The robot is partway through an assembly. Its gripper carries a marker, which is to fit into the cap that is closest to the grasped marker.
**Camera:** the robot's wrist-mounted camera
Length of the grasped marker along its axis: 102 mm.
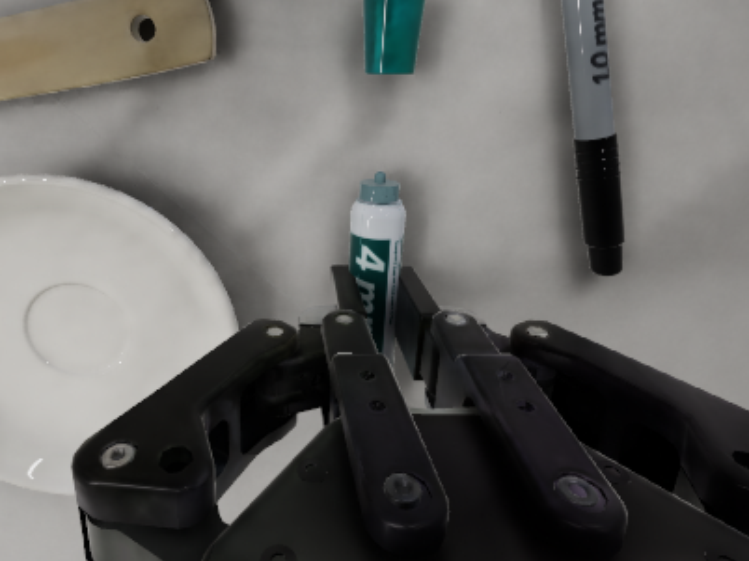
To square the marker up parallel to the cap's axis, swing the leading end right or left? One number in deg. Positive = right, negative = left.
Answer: 0

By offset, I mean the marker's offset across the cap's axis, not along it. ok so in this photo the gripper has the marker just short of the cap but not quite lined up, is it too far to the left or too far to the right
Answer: too far to the left

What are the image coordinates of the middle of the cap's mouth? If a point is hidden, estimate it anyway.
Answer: (389, 73)

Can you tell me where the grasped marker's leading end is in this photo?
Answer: (380, 171)

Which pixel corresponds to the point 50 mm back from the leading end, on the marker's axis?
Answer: (371, 314)

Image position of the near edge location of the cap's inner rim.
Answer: (389, 74)

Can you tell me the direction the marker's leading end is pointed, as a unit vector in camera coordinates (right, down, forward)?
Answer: [0.01, -0.96, -0.27]

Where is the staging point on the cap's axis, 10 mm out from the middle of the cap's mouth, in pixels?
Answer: (387, 107)

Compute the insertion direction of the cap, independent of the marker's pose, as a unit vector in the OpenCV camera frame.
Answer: [0.00, -0.96, -0.29]

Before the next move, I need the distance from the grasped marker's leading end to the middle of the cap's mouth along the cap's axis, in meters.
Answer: 0.030 m

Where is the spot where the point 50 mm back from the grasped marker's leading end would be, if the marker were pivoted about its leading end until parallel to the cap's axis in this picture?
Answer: (371, 312)

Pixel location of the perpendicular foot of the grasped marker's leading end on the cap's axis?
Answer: (383, 170)

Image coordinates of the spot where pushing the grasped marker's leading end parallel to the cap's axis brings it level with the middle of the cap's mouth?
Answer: (386, 73)
